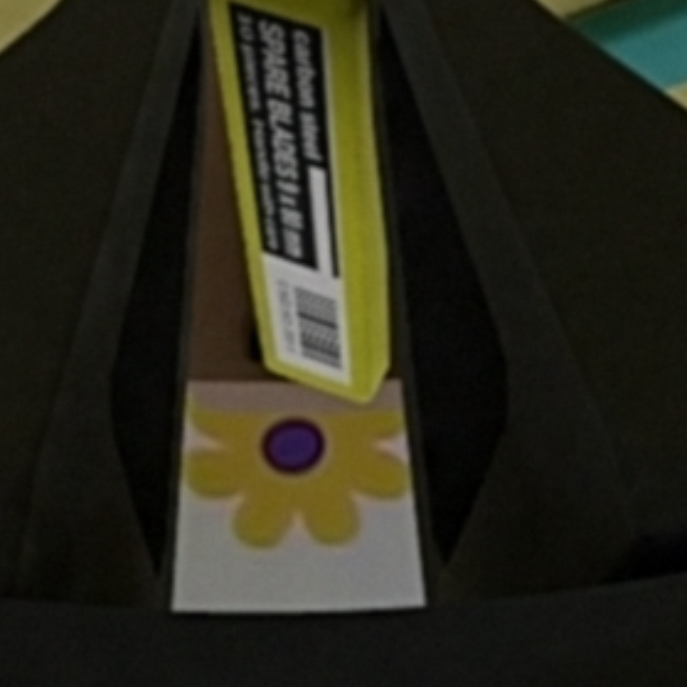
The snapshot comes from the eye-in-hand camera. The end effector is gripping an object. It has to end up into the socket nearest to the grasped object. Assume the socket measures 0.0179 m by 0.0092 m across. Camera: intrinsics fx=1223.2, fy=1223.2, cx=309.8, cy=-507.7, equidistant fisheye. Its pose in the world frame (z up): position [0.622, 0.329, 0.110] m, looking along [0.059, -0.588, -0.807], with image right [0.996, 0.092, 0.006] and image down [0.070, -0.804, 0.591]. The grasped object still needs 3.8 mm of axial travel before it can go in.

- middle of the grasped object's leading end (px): (327, 368)
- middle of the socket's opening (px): (301, 334)
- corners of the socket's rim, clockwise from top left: (242, 307), (359, 305), (361, 360), (241, 361)
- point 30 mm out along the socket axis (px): (292, 281)
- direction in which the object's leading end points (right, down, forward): [0.05, 0.92, 0.39]
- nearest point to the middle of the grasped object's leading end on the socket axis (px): (300, 328)
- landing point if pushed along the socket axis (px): (327, 373)
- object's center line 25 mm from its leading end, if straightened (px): (323, 328)
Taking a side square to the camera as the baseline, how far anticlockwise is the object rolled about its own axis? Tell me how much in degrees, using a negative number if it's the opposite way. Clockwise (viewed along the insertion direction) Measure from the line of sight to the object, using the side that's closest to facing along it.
-29
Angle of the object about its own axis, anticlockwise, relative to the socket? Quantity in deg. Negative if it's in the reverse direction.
-25
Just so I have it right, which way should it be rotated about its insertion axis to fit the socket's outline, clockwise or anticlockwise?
Anticlockwise
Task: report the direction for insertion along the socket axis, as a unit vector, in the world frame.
[0.12, -0.99, 0.00]
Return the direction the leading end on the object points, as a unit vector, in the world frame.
[0.14, -0.96, 0.23]
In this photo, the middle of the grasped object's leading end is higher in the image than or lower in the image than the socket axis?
lower
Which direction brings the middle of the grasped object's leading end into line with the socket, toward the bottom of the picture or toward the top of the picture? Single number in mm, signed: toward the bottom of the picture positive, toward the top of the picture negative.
-6.7
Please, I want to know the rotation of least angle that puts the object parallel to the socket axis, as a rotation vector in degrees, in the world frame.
[13, 2, -1]
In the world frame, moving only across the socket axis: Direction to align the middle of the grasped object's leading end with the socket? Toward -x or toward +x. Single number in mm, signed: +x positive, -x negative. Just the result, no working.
-3.9
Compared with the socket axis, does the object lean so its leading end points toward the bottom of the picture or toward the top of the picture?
down
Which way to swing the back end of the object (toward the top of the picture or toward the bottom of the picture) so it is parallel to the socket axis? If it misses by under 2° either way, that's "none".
down
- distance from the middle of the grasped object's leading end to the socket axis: 7.8 mm
